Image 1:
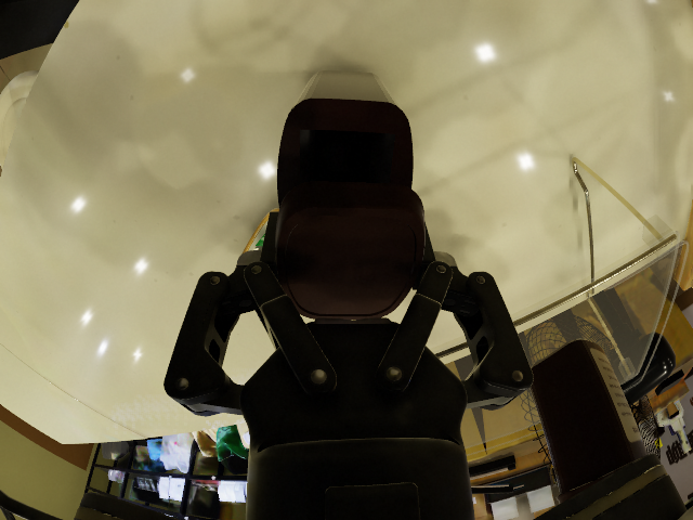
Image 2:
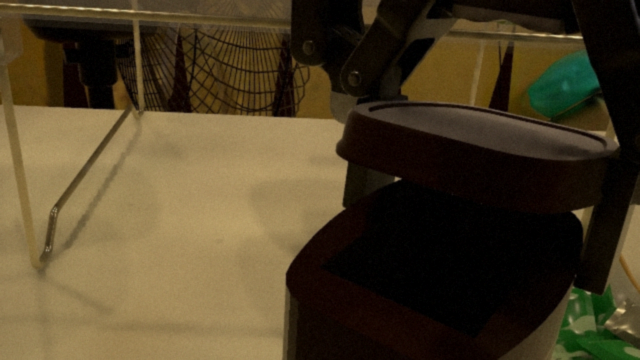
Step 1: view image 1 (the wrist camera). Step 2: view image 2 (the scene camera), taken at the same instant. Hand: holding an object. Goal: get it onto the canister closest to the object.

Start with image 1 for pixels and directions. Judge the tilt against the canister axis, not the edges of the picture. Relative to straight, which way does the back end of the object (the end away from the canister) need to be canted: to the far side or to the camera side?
Camera side

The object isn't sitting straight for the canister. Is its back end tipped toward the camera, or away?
Away

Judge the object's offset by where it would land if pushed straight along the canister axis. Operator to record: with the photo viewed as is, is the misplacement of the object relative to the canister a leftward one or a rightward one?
Rightward

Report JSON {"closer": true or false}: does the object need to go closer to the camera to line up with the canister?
{"closer": true}

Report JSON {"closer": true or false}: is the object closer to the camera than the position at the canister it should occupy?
{"closer": false}

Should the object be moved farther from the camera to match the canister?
No
